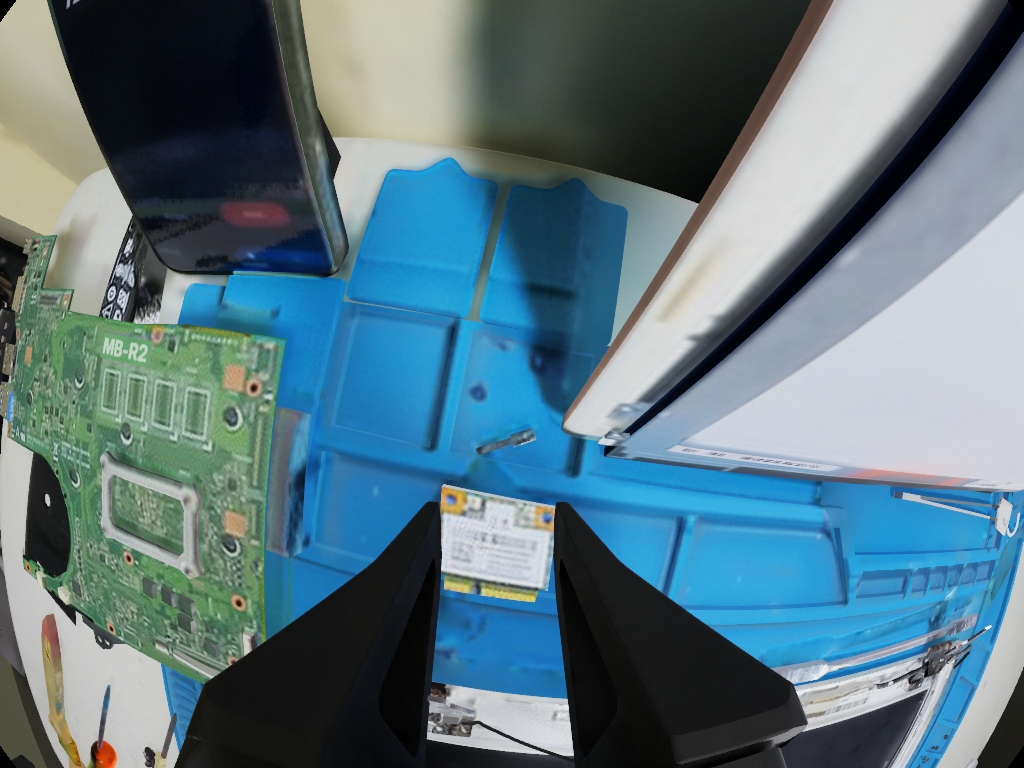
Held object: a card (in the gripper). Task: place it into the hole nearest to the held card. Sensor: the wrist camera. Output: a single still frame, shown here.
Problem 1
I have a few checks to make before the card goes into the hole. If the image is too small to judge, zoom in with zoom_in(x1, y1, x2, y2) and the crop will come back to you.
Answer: zoom_in(130, 168, 730, 768)
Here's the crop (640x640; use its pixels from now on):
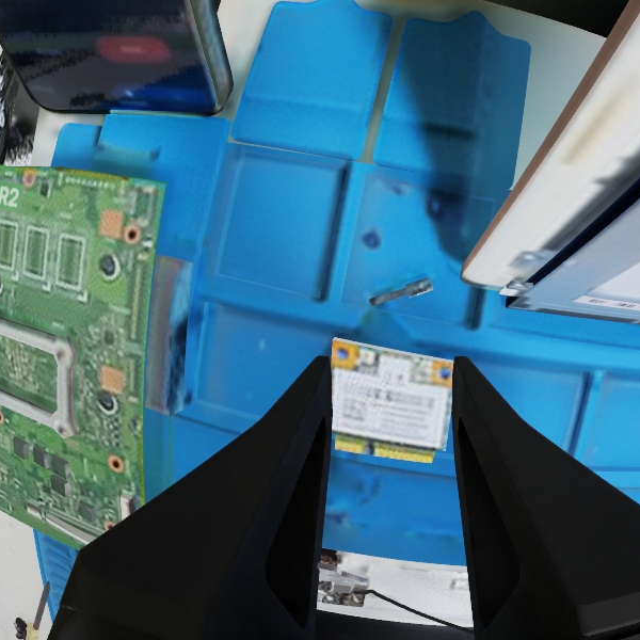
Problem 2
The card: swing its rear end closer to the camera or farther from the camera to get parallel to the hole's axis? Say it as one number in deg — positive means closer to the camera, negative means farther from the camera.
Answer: 3
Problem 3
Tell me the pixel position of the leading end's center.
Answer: [389, 401]
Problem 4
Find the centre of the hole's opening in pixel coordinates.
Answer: [387, 397]
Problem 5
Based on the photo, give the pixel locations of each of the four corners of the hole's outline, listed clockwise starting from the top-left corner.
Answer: [205, 301], [590, 371], [566, 470], [191, 402]
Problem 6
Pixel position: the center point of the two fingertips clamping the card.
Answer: [391, 374]
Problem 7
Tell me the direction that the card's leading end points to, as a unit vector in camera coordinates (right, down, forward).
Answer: [-0.02, 0.04, 1.00]
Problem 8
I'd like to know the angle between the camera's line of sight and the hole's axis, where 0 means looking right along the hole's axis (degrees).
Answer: 16°
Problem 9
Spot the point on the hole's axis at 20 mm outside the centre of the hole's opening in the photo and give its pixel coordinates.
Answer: [385, 420]
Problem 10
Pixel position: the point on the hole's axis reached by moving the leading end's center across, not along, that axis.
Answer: [387, 402]
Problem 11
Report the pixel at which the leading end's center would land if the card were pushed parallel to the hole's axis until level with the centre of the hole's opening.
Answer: [389, 396]
